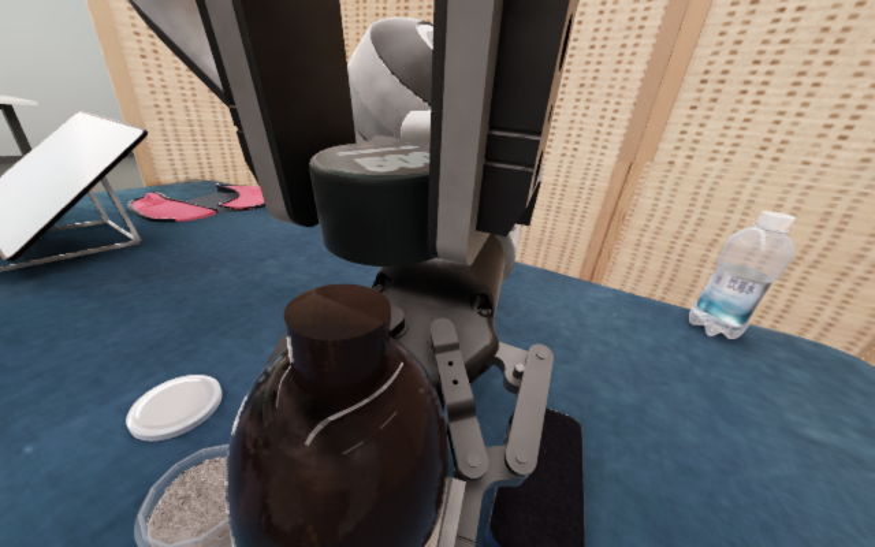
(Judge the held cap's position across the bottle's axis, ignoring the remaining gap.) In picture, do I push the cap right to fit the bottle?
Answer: No
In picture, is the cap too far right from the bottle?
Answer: Yes
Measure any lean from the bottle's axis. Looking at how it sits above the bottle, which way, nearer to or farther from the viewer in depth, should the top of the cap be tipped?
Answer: Away from the viewer
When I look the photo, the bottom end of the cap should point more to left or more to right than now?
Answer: left
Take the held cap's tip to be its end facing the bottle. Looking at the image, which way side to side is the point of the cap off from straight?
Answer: Right
